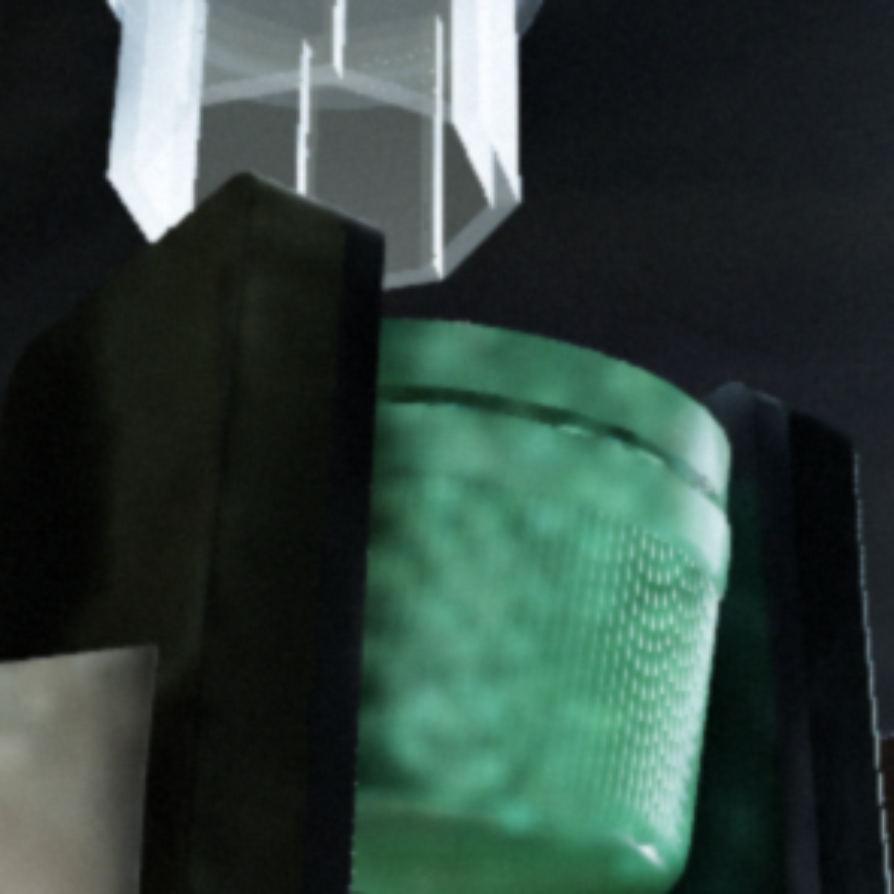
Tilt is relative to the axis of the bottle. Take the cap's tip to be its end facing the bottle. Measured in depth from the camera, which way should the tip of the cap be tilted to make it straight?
Away from the camera
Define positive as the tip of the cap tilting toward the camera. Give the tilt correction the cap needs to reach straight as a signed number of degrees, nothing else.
-10
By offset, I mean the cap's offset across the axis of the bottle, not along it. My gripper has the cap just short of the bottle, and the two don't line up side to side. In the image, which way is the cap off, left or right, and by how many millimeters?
Right, 8.2 mm
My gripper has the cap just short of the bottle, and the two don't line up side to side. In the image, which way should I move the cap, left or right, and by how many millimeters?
Left, 8.2 mm
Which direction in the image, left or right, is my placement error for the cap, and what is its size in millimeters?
Right, 8.2 mm
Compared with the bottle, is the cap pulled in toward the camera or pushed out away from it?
Pushed out
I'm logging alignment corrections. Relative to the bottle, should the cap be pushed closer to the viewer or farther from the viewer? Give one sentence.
It should be pushed closer to the viewer.
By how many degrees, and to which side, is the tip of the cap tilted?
9° to the right
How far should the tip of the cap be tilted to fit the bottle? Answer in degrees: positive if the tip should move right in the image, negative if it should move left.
-9°
